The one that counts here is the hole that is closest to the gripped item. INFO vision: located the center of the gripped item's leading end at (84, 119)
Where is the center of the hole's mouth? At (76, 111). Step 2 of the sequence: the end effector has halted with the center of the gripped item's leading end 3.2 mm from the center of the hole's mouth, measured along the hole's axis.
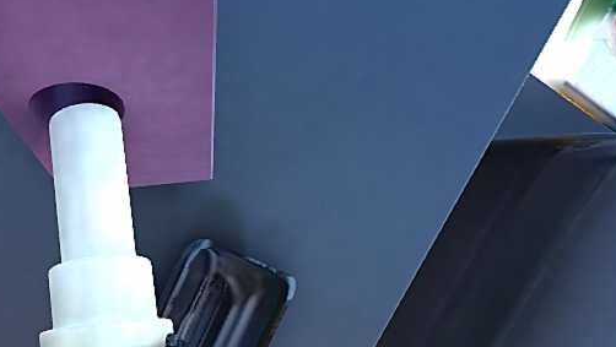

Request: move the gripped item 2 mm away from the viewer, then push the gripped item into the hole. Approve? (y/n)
No. Swing the gripped item's back end 5° to the left, pivoting on its leading end. Then make that move, and push it straight in.
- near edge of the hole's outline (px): (75, 81)
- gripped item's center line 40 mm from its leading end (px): (103, 305)
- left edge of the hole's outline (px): (27, 110)
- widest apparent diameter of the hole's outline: 97 px
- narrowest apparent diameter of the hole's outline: 52 px
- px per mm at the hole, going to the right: 4.6
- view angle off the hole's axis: 60°
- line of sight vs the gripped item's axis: 62°
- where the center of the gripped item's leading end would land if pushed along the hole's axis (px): (84, 106)
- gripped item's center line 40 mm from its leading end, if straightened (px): (88, 305)
